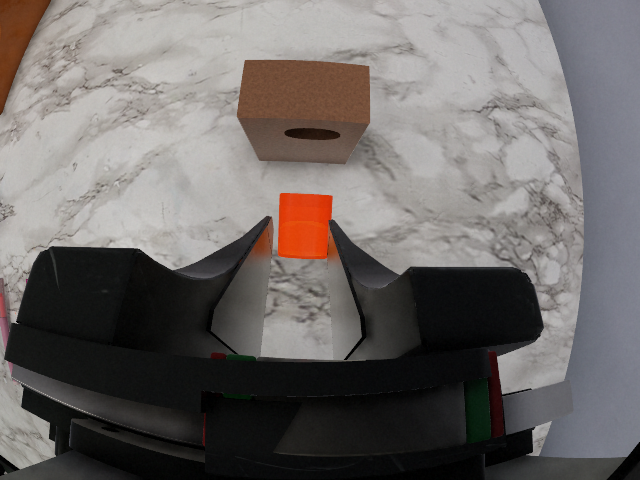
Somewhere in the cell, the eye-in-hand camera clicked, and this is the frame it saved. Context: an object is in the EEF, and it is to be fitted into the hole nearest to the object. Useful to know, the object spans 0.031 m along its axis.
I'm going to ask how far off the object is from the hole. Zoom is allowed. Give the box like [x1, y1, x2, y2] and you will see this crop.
[210, 50, 410, 250]
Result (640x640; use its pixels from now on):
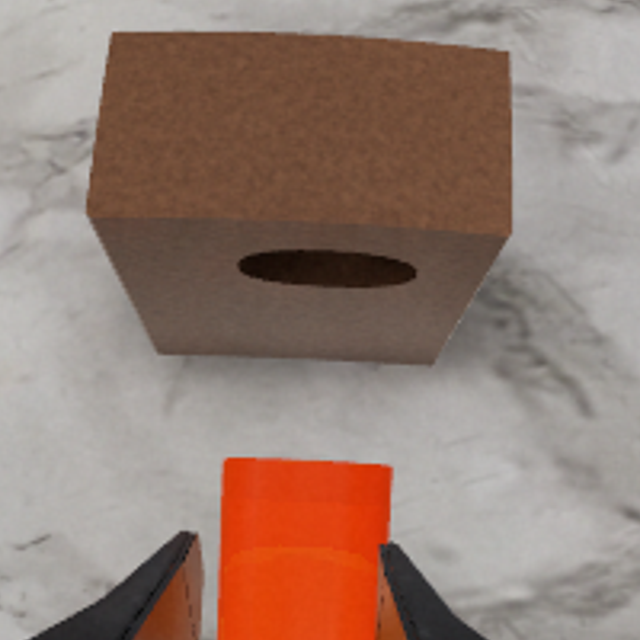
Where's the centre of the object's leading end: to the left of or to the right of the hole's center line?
Left
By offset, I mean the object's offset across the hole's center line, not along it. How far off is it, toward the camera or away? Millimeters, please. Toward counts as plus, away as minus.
-4.5 mm
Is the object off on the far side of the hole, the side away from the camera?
Yes
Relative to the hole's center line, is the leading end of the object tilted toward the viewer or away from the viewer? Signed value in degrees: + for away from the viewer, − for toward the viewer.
-6.4
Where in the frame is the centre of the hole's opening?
[327, 269]
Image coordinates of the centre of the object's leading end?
[307, 461]
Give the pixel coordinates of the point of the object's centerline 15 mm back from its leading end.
[303, 559]
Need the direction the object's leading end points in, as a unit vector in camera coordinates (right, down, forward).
[0.05, -0.99, -0.11]
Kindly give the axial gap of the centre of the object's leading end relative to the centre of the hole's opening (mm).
29.8
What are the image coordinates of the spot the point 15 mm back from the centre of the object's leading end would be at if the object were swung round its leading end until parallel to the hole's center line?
[303, 559]
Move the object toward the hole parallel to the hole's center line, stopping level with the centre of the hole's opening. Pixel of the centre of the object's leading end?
[316, 278]
